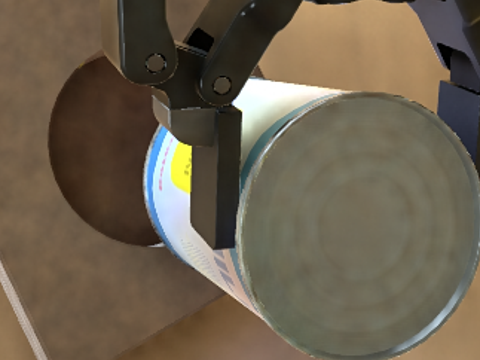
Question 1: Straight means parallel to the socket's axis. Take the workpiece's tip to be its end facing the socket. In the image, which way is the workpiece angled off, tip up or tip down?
Tip up

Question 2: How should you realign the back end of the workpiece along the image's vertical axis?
Tilt it up

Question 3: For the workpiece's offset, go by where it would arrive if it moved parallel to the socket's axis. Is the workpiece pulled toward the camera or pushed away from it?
pushed

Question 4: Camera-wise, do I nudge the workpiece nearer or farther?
nearer

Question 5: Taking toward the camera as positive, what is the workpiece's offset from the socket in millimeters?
-25.9 mm

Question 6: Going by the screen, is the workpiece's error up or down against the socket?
The error is down on the screen.

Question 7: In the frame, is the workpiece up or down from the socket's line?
It's down from the line in the frame.

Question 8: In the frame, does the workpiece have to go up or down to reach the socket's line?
It has to go up in the frame.

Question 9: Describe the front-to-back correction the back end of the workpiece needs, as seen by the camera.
Leaning away from the camera

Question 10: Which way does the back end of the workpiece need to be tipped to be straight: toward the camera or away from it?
The back end needs to be tipped away from the camera.

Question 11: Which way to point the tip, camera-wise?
Toward the camera.
